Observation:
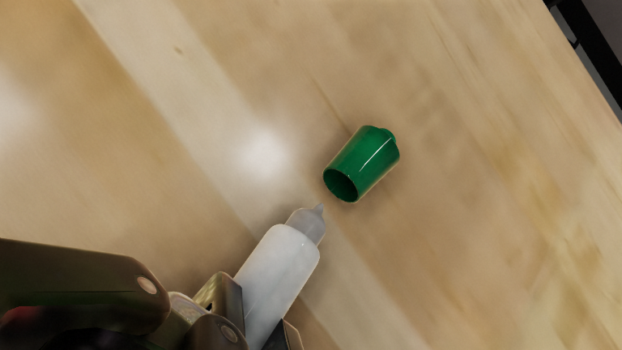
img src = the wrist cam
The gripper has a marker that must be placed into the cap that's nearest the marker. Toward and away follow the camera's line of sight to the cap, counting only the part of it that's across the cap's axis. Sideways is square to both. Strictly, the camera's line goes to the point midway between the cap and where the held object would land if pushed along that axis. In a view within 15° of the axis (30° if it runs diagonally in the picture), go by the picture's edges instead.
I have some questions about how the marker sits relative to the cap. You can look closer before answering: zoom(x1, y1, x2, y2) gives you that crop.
zoom(160, 110, 400, 350)
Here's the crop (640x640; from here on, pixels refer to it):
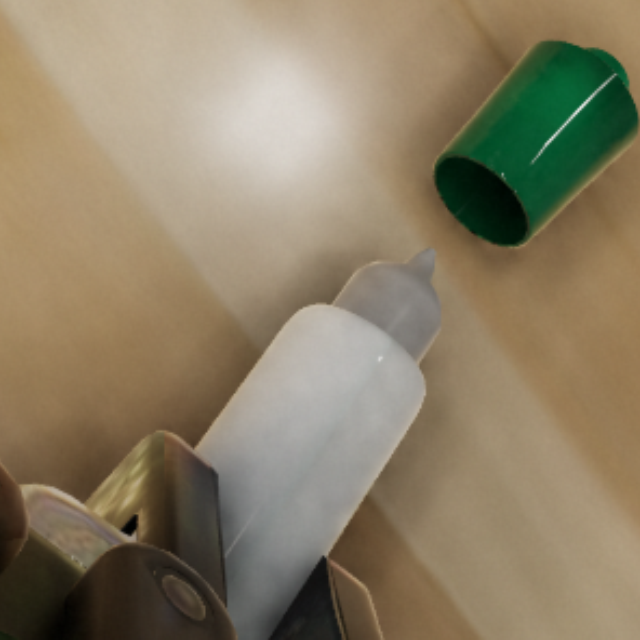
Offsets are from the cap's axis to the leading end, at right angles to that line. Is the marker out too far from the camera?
No
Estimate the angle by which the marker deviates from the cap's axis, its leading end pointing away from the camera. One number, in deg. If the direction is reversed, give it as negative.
-1
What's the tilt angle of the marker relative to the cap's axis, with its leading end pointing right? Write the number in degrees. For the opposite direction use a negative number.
-8
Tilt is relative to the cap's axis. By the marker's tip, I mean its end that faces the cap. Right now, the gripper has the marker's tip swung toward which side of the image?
Left
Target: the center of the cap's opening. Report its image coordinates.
[480, 201]
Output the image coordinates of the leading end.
[432, 250]
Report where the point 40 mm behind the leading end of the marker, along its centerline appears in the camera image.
[236, 537]
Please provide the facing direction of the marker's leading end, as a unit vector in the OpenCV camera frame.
[0.51, -0.71, 0.48]
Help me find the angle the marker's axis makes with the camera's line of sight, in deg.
63°
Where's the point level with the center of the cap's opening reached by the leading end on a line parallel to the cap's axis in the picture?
[484, 194]
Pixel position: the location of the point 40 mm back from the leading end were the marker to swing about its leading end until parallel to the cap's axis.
[195, 499]
